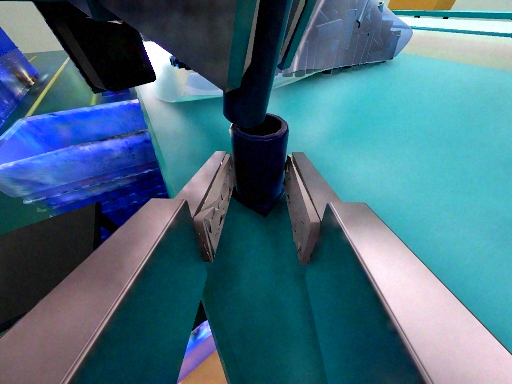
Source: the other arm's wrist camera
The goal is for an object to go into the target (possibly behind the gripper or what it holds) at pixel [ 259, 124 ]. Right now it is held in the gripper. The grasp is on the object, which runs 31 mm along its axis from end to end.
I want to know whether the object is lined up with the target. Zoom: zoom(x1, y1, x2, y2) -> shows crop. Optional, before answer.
zoom(180, 20, 310, 150)
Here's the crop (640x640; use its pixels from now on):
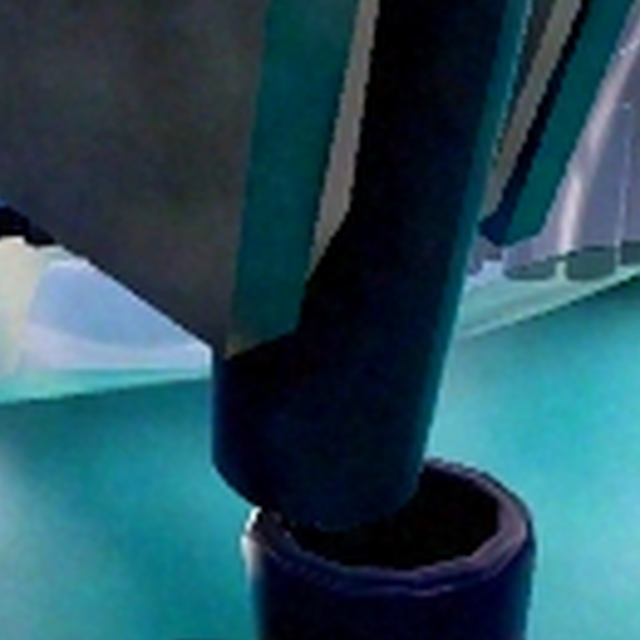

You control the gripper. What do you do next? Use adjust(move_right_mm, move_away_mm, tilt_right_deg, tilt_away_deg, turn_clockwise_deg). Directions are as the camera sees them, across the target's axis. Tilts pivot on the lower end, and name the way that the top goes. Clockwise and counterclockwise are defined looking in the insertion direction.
adjust(4.7, 0.9, -10, 7, 0)
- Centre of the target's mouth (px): x=391, y=512
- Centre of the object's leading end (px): x=315, y=468
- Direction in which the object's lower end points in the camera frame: [-0.17, 0.56, 0.81]
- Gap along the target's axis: 3.3 mm
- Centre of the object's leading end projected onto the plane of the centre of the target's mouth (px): x=318, y=520
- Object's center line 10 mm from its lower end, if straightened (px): x=304, y=274
